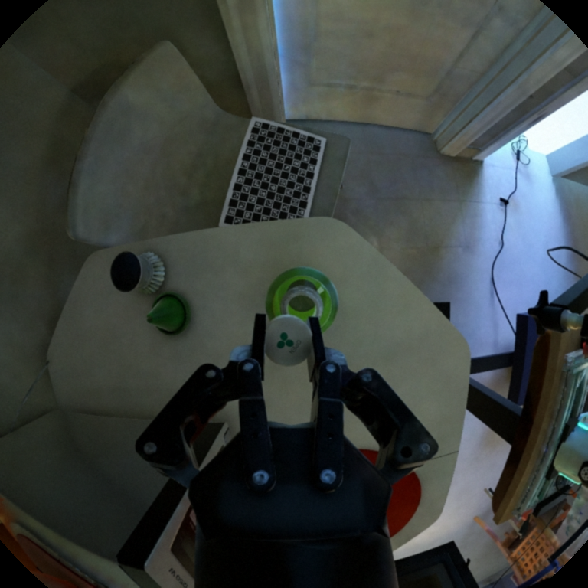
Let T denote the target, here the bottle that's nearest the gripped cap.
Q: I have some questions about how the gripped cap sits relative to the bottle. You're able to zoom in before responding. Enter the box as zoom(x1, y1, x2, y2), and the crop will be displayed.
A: zoom(230, 260, 370, 400)
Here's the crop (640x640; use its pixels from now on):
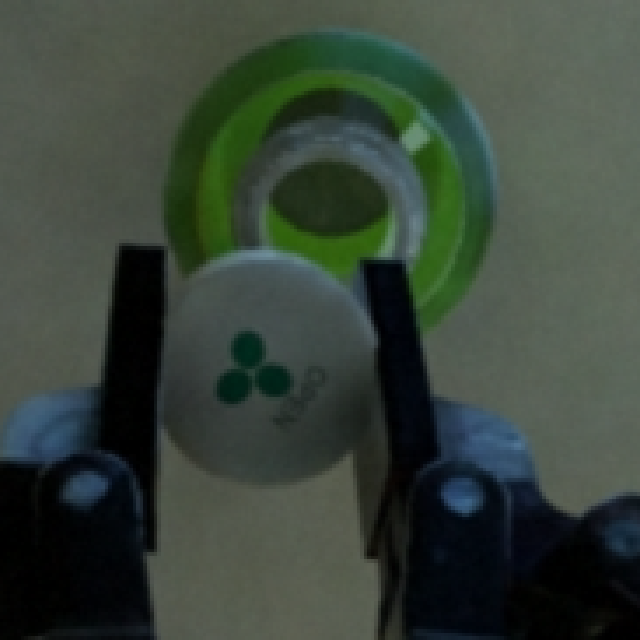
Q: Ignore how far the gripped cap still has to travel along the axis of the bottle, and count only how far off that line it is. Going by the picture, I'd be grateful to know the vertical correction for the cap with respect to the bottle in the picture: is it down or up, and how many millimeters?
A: Up, 16.5 mm
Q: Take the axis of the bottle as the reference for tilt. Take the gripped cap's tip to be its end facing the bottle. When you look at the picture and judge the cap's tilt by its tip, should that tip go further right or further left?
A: The tip should go further right.
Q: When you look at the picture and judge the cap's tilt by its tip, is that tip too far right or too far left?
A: The tip is too far left.
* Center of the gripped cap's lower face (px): (259, 354)
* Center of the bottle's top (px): (327, 229)
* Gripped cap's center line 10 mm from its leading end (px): (264, 367)
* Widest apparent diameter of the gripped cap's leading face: 213 px
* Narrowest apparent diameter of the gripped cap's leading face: 209 px
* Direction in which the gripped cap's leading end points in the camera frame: [-0.09, 0.00, 1.00]
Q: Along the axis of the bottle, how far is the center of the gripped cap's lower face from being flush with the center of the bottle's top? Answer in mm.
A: Unclear from nearly end-on: roughly 5 to 24 mm. A look from the side would help.
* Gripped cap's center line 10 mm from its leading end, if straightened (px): (254, 370)
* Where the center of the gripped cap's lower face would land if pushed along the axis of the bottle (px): (264, 338)
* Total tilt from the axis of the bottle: 7 deg
